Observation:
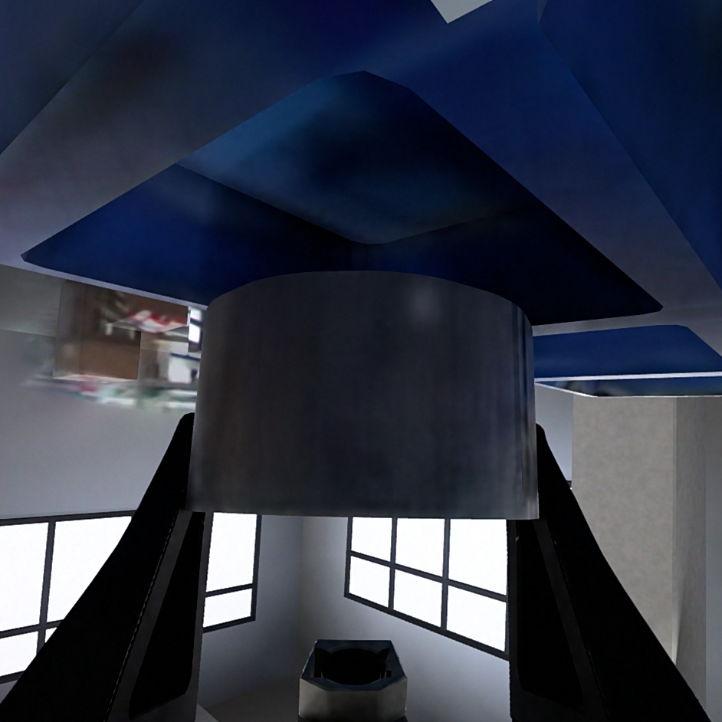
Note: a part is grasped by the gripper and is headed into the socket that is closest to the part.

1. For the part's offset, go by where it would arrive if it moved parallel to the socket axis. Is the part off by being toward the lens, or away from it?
Away from the lens, 8.1 mm.

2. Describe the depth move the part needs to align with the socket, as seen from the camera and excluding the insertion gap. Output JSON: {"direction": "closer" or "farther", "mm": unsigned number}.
{"direction": "closer", "mm": 8.1}

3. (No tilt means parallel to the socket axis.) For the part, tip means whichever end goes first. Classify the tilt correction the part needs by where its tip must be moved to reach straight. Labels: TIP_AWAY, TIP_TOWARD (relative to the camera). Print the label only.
TIP_TOWARD

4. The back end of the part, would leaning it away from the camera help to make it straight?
Yes

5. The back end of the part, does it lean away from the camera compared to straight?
No

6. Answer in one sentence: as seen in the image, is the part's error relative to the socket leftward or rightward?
Its error is rightward.

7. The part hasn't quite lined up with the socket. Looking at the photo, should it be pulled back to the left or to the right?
It should be pulled back to the left.

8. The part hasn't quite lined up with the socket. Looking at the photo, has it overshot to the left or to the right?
It has overshot to the right.
